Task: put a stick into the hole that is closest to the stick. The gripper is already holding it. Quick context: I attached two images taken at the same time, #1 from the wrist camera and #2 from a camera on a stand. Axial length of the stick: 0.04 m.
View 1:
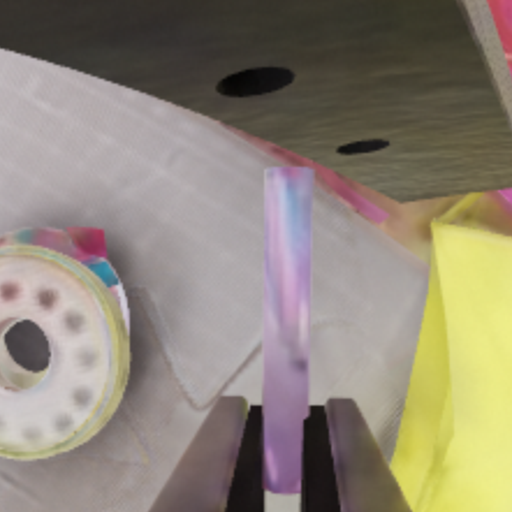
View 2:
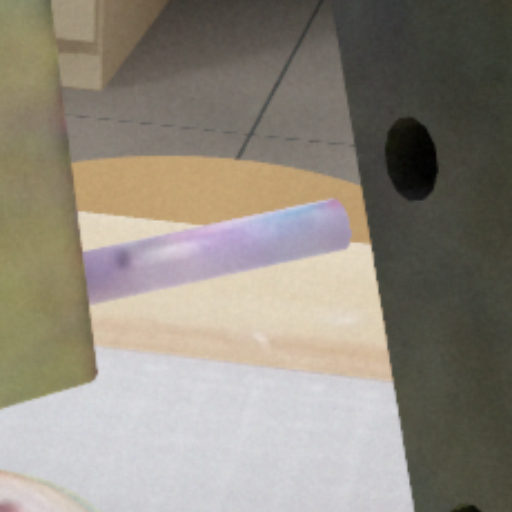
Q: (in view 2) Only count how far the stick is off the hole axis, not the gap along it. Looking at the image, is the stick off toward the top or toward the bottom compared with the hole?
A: It's off toward the bottom of the image.
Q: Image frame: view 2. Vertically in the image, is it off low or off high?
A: Low
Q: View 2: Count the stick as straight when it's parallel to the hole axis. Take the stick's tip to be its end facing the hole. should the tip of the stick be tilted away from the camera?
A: yes
